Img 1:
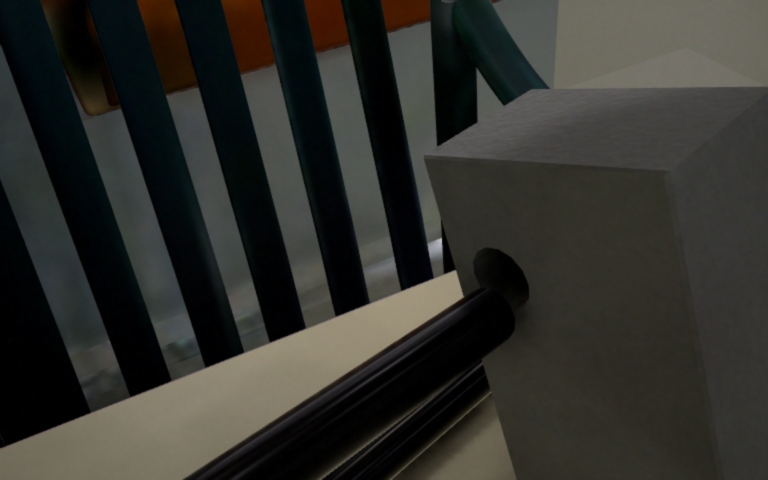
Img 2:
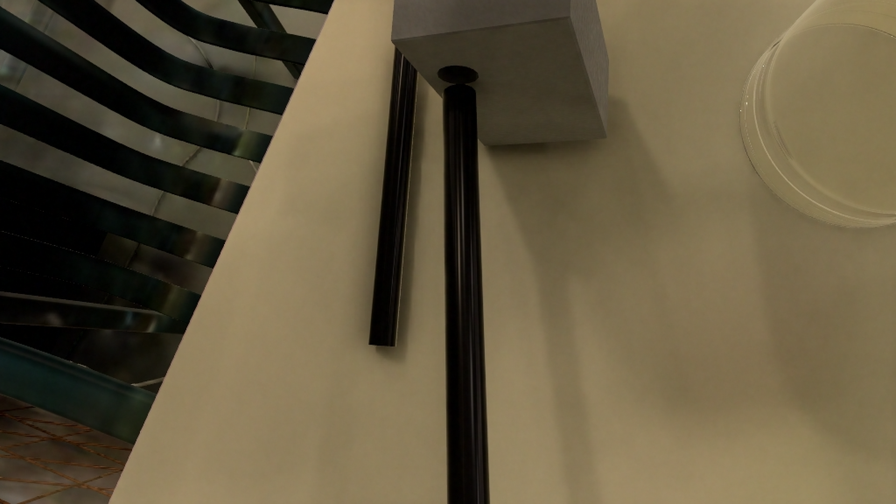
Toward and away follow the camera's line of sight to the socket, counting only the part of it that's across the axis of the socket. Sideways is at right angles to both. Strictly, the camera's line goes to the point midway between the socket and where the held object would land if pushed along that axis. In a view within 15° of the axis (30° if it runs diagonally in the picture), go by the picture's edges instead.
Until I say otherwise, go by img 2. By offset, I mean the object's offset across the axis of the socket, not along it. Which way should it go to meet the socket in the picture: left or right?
Left

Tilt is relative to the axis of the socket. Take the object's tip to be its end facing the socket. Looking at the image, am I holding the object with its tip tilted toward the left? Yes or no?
Yes

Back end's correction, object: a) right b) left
b

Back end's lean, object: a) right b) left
a

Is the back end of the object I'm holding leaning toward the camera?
Yes.

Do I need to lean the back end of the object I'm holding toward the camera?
No.

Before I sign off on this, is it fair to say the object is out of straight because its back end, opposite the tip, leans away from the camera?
No

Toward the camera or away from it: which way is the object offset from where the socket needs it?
Away

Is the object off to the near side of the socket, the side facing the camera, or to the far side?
far
